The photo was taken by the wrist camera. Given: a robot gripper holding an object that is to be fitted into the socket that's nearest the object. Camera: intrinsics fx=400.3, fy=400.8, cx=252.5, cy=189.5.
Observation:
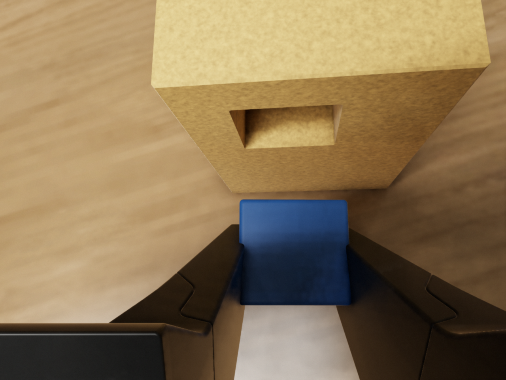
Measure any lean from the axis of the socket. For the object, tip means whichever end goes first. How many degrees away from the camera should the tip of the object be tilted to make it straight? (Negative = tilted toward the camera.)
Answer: 2°
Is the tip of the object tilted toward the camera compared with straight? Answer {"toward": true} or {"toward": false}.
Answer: {"toward": true}
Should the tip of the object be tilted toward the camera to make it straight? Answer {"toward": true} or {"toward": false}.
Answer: {"toward": false}
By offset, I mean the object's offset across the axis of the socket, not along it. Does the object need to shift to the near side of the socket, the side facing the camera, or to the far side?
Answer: near
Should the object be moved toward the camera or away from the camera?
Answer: toward the camera
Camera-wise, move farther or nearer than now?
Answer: Nearer
